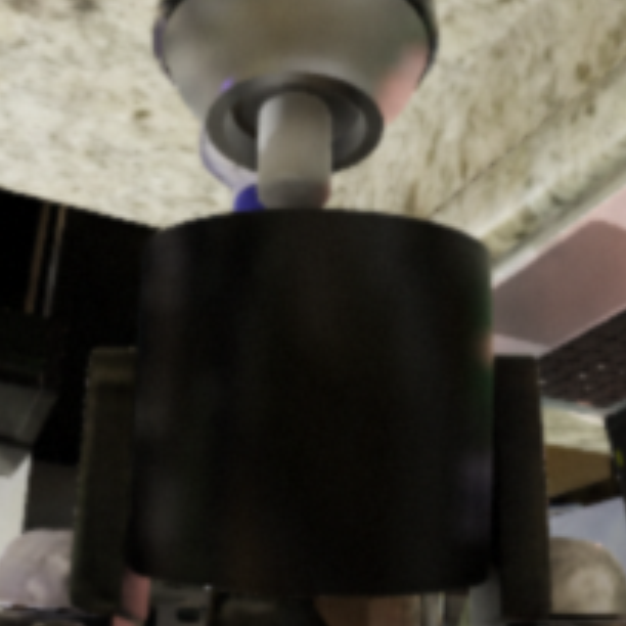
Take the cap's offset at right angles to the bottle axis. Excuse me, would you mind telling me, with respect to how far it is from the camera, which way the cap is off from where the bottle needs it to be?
Too near the camera
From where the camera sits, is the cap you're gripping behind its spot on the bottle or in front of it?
In front
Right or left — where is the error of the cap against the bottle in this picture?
Right
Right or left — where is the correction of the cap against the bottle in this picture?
Left
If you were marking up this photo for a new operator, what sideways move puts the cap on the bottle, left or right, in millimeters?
Left, 3.8 mm
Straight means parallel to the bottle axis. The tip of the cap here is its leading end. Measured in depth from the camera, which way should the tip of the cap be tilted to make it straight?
Away from the camera
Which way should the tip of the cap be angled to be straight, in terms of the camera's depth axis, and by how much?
Away from the camera, 14°
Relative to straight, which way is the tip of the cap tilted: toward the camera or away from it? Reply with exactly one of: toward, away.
toward
